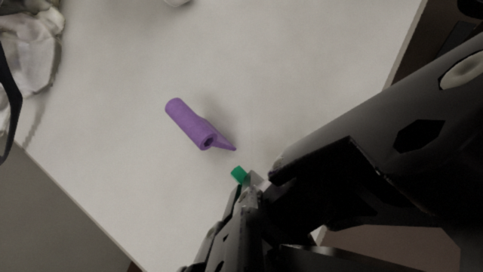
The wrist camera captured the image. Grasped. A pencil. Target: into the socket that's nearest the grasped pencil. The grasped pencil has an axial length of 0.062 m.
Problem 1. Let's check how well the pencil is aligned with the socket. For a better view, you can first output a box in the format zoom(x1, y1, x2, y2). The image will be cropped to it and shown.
zoom(160, 110, 260, 210)
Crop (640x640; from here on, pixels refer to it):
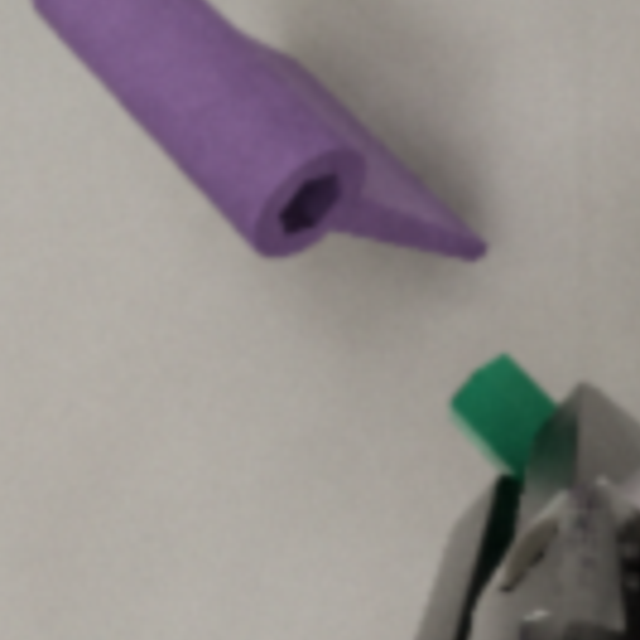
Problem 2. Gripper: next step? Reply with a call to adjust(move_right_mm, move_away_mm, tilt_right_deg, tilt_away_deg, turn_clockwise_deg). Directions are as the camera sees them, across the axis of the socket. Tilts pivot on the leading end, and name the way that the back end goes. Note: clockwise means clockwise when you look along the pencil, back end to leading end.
adjust(0.7, 10.8, 0, -6, 0)
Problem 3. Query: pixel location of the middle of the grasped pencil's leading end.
[474, 383]
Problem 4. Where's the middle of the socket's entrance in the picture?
[311, 204]
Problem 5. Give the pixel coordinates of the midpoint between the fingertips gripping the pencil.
[609, 523]
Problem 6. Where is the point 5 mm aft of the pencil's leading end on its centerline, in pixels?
[511, 421]
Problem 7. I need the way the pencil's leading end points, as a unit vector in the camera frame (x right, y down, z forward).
[-0.69, -0.65, 0.31]
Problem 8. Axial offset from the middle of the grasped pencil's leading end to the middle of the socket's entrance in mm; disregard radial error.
32.0 mm
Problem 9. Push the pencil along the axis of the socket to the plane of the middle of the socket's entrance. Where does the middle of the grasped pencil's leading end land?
[271, 171]
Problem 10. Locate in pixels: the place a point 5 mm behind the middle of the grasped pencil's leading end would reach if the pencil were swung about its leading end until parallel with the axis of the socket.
[510, 420]
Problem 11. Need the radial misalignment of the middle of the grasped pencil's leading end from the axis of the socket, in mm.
10.8
